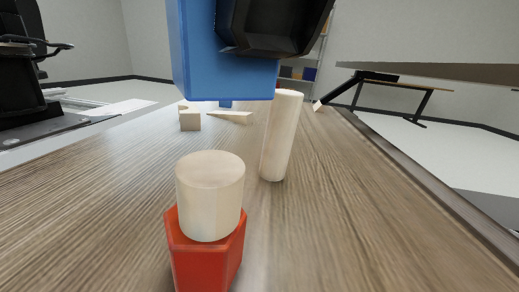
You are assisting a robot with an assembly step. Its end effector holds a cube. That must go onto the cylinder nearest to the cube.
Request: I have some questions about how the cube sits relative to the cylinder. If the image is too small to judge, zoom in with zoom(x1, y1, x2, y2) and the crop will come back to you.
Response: zoom(70, 0, 270, 200)
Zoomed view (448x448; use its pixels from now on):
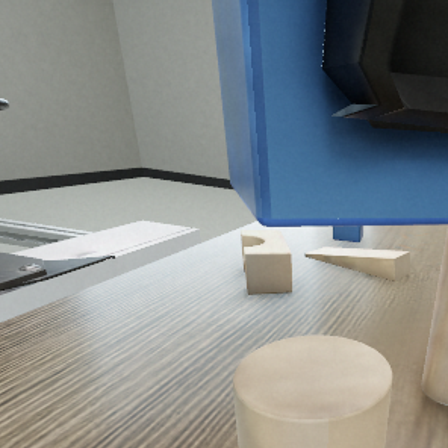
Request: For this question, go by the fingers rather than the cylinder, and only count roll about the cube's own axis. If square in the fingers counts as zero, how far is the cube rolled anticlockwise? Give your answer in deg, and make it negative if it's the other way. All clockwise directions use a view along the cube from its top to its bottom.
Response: -1
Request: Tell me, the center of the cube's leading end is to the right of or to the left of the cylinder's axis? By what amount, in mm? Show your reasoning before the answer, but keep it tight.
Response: Bottom at (336, 205), cylinder at (316, 369)
Gap along the axis ≈ 30.3 mm
Pushed straight on, it lands at (332, 365)
Its miss has a component of 15.9 px to the right
Scale that way ≈ 5.4 px/mm
Offset = 15.9 / 5.4 = 2.9 mm
Final answer: right, 2.9 mm
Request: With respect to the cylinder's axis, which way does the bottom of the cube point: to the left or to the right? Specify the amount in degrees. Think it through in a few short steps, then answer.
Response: Bottom at (336, 205)
10 mm back along its center line: (336, 136)
If it were straight, that would be at (337, 136)
The difference has a component of 0.9 px to the left
At about 6.9 px/mm, that's 0.9 / 6.9 = 0.1 mm
Its top leans asin(0.1 / 10) = 1° that way, so its bottom points to the right
Final answer: right, 1°
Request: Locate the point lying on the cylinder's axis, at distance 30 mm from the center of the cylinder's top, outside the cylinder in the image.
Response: (316, 206)
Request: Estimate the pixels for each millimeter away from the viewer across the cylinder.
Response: 2.9
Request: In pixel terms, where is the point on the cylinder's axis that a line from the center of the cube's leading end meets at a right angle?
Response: (316, 205)
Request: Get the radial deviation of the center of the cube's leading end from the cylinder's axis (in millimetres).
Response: 3.2 mm
